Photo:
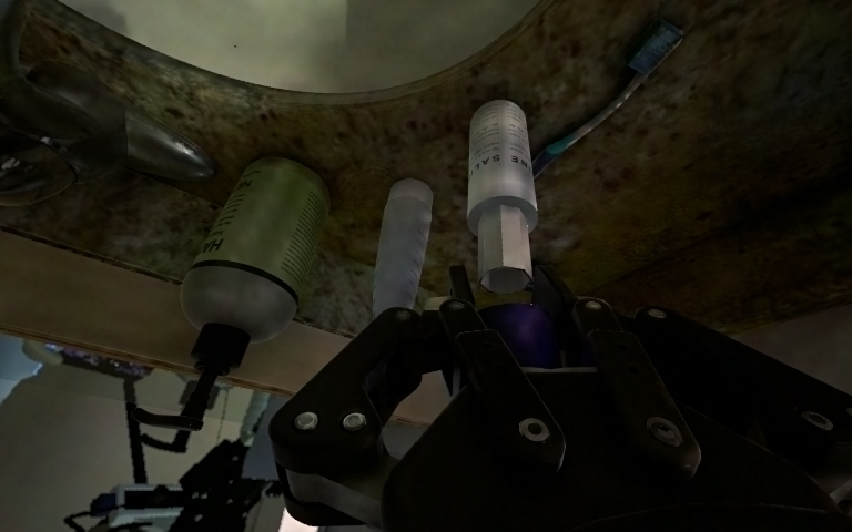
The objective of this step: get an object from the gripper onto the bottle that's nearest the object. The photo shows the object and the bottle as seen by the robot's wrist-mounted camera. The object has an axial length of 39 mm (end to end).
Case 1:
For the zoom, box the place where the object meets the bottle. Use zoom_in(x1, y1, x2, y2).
zoom_in(440, 240, 580, 380)
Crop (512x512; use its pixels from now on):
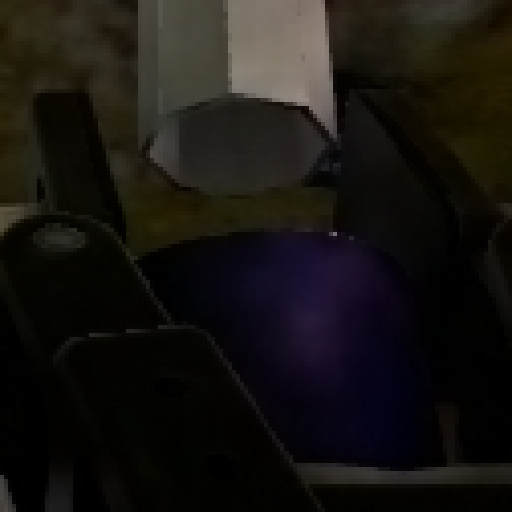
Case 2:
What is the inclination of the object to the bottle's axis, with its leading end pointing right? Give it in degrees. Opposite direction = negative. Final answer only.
-4
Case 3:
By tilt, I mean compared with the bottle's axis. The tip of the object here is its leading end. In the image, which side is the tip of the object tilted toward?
Left
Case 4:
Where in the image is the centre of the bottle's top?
(237, 149)
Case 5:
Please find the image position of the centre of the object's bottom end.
(248, 304)
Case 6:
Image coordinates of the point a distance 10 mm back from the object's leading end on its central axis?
(260, 387)
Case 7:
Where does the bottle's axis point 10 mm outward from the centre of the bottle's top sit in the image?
(241, 220)
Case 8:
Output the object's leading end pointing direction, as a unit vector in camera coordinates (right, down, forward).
[0.01, -0.81, 0.59]
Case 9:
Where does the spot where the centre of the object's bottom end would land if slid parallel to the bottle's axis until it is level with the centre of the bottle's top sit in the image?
(240, 150)
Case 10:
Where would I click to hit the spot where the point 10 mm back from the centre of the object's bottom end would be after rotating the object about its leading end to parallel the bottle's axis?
(252, 387)
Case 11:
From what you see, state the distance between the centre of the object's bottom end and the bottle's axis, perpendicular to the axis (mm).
0.4 mm
